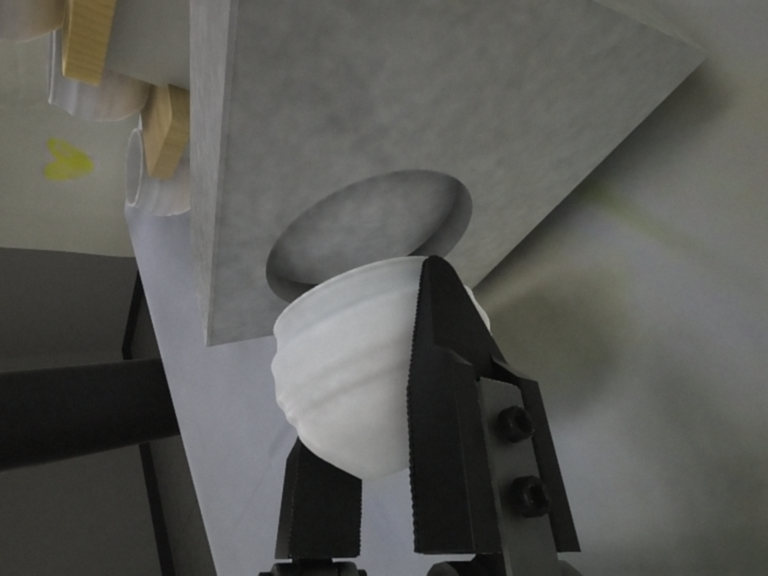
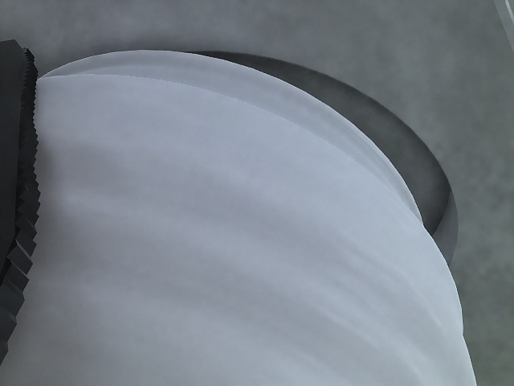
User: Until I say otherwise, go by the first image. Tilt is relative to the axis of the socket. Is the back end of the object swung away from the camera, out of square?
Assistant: Yes
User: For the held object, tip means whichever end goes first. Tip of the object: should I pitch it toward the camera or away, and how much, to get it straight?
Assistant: Away, 4°
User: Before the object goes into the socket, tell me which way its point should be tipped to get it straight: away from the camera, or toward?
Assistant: Away
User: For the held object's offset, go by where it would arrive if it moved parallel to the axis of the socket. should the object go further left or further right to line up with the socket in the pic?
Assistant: further right
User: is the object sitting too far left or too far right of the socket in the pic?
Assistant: too far left
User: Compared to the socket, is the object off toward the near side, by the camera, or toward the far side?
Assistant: Toward the far side, 7 mm.
